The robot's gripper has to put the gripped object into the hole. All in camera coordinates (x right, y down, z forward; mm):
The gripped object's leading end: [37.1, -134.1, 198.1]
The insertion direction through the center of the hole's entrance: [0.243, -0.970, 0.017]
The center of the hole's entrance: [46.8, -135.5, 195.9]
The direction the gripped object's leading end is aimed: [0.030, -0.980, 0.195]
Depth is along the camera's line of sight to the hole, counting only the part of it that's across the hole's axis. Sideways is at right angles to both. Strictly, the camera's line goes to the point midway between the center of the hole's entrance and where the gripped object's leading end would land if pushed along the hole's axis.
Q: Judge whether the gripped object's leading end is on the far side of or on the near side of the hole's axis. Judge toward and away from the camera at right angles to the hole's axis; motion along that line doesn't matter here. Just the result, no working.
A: far side
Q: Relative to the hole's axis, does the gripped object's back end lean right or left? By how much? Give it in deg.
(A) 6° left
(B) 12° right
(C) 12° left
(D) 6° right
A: B
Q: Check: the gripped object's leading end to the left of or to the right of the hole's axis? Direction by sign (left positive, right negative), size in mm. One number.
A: 9
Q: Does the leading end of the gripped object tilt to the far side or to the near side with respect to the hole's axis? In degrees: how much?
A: far side, 10°
